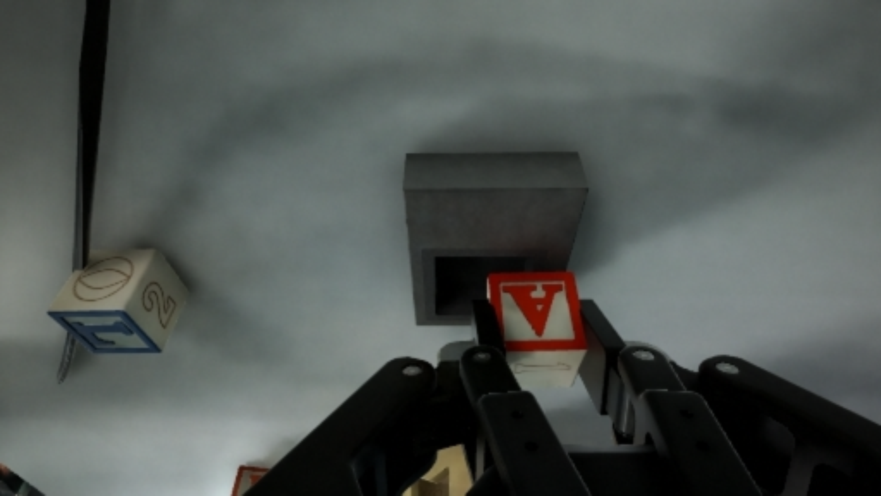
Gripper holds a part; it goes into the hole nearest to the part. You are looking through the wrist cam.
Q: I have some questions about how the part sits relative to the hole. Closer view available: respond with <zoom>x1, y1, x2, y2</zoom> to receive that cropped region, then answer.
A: <zoom>380, 120, 670, 410</zoom>
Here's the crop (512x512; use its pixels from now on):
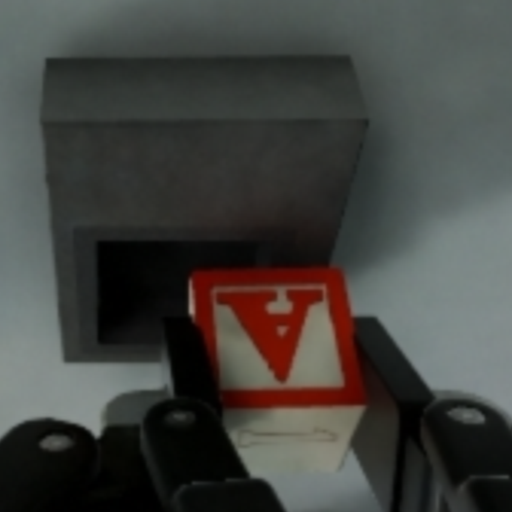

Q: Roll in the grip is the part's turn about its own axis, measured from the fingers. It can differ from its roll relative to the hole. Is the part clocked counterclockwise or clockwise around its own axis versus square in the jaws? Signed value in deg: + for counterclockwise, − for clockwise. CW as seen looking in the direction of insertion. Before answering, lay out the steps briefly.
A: Across its leading end, its midline runs from [188, 310] to [330, 306]
Square in the fingers, that would run from [188, 308] to [330, 307]
So it's rolled about 2° counterclockwise
Answer: 2

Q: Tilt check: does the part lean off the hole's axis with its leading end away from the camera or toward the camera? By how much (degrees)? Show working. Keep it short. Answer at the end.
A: If it were straight, the part would be seen about 54° from end-on
It's seen about 58° from end-on
Its rear end leans 58 - 54 = 4° away from the camera, so its leading end points toward the camera
Answer: toward, 4°

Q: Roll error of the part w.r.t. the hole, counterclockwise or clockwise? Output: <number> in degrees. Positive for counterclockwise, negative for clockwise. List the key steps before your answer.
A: Across its leading end, its midline runs from [188, 310] to [330, 306]
Matched to the hole, that would run from [188, 308] to [330, 307]
So it's rolled about 2° counterclockwise
Answer: 2

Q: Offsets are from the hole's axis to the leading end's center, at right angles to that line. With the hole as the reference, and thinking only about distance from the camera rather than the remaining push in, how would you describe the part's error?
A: Further from the camera than the target

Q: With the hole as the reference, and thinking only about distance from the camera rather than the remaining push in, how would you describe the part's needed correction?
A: Closer to the camera

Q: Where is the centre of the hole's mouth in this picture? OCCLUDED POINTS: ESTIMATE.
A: [179, 296]

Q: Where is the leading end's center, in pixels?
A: [259, 308]

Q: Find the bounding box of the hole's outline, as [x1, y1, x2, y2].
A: [93, 239, 275, 345]

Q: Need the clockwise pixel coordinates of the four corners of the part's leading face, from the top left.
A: [190, 269], [342, 264], [319, 342], [186, 346]

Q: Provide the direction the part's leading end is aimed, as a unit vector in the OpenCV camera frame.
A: [0.00, -0.79, 0.62]

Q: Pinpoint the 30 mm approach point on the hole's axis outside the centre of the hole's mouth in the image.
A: [187, 423]

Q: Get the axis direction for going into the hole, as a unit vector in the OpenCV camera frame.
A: [0.01, -0.74, 0.68]

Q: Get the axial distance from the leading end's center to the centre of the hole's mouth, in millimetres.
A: 1.6 mm

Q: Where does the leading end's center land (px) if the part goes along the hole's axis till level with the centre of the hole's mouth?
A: [258, 302]

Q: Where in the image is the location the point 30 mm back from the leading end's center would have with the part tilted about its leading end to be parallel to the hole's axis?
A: [277, 436]

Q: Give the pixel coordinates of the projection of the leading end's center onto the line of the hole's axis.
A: [180, 302]
